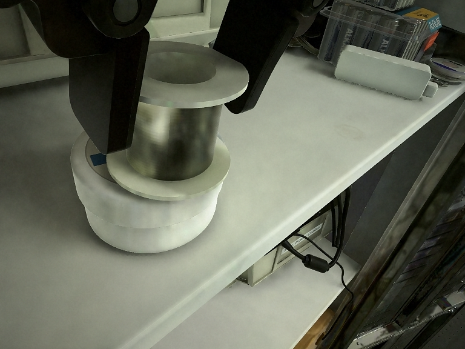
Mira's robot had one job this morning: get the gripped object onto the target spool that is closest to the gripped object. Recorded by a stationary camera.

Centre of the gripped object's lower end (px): (170, 157)
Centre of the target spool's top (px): (152, 144)
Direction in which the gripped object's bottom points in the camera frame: [-0.15, 0.78, 0.61]
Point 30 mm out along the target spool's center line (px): (152, 66)
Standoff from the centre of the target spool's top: 2.1 mm
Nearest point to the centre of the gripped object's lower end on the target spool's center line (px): (152, 139)
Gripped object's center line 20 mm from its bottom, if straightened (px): (172, 105)
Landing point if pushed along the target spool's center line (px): (170, 161)

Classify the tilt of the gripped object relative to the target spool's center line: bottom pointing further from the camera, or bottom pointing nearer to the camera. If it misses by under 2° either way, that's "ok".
ok

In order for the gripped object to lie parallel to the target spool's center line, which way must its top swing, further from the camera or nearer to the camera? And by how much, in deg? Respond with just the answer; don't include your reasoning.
0°

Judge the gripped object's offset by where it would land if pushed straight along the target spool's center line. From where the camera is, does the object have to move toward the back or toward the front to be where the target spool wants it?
back

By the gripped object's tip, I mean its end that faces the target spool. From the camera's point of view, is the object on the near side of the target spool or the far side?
The near side.
